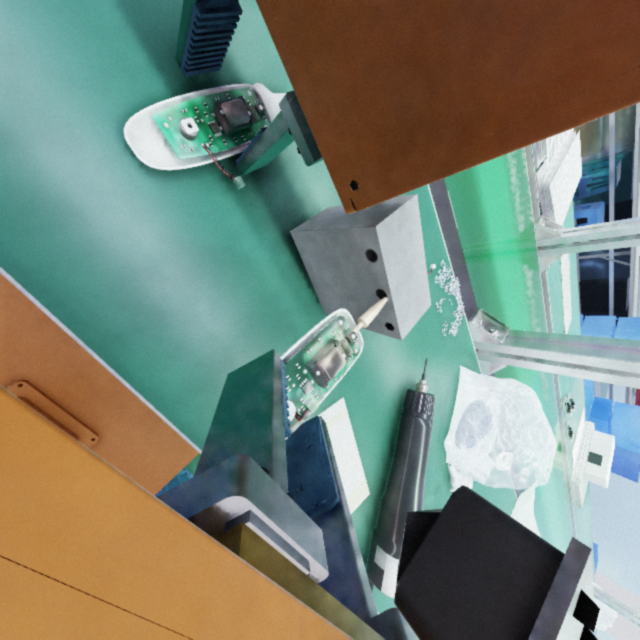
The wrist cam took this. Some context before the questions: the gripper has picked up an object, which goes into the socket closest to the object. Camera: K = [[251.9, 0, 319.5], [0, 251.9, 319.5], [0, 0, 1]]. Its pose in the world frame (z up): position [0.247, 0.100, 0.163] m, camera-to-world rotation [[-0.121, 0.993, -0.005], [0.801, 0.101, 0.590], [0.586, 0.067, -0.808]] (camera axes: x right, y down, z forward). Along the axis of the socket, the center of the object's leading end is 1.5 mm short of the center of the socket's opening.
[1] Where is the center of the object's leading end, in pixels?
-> (385, 298)
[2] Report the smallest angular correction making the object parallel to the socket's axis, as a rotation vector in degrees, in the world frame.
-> [0, 0, 0]
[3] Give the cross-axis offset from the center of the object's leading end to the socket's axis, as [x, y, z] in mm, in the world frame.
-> [-1.6, -1.5, -3.4]
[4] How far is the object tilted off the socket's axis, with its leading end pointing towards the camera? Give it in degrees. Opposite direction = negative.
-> -0.6
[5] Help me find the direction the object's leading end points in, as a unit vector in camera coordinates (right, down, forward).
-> [0.66, -0.61, 0.44]
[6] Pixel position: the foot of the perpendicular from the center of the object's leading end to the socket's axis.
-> (380, 295)
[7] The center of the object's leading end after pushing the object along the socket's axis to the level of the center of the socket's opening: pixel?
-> (387, 297)
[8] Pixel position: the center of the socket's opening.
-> (381, 294)
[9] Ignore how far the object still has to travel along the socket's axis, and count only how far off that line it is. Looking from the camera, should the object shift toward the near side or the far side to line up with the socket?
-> Far side
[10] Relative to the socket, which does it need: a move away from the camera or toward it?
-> away
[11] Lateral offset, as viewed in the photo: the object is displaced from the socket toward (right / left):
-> Right
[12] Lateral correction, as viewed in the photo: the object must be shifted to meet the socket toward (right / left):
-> Left
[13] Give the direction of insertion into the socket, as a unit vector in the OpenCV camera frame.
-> [0.67, -0.61, 0.43]
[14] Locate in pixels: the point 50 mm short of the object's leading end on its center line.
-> (333, 352)
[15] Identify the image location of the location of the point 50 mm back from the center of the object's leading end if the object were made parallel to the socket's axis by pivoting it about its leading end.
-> (333, 353)
